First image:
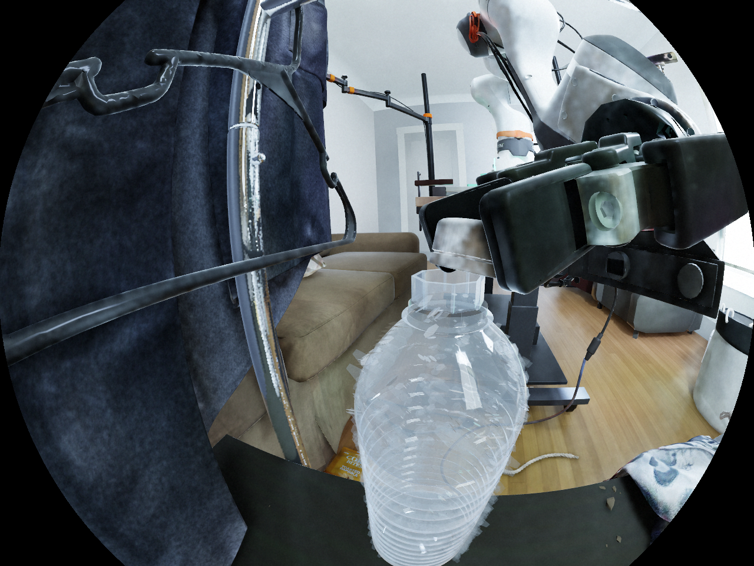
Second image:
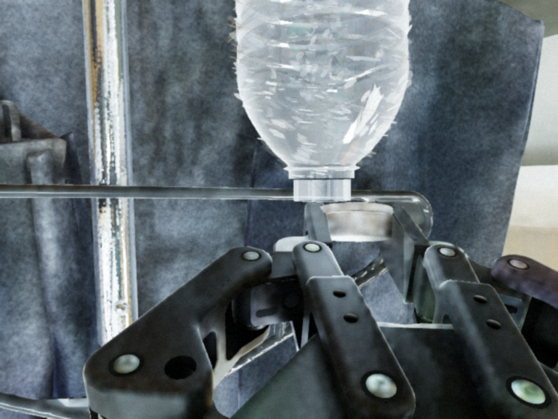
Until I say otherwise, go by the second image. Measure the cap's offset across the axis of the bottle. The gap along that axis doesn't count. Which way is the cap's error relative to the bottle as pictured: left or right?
Right

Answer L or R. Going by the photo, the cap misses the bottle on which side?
R

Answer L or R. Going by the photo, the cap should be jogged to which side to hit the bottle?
L

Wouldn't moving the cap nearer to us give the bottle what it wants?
No

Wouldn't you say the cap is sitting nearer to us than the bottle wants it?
Yes

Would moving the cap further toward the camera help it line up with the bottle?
No

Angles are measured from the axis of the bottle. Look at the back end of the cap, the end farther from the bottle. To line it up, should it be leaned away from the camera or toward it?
Away

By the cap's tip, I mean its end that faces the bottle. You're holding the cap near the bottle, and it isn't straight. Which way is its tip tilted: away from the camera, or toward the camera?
away

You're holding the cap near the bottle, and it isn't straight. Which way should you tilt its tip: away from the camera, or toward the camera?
toward
